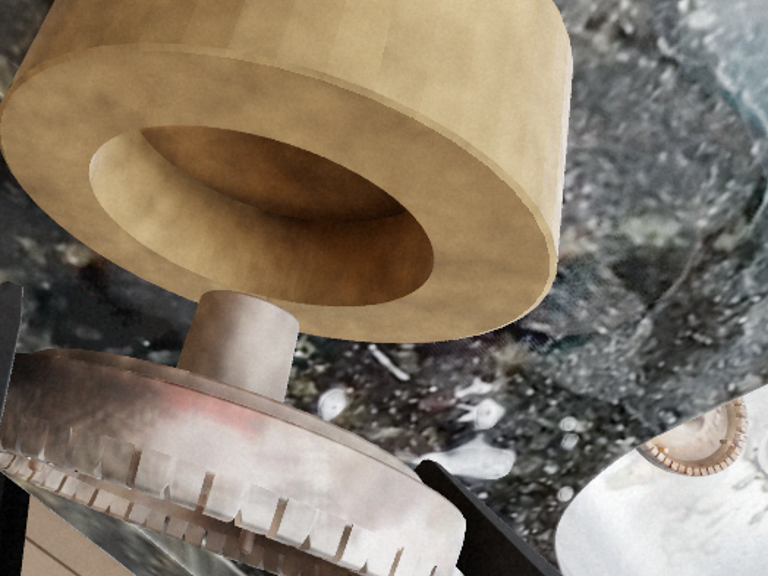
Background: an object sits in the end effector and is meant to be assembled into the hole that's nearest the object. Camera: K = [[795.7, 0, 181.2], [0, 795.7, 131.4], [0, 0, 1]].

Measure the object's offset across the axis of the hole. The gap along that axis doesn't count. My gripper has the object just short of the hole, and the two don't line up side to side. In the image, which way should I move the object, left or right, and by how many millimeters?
Left, 4.0 mm

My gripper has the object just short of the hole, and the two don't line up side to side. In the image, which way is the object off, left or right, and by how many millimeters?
Right, 4.0 mm

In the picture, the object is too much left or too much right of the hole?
Too much right

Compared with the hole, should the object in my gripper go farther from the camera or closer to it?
It should go farther from the camera.

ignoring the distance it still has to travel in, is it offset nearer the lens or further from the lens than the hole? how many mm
nearer the lens, 9.0 mm

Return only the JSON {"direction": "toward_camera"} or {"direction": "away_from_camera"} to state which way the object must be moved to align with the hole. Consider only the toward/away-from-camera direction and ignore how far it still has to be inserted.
{"direction": "away_from_camera"}
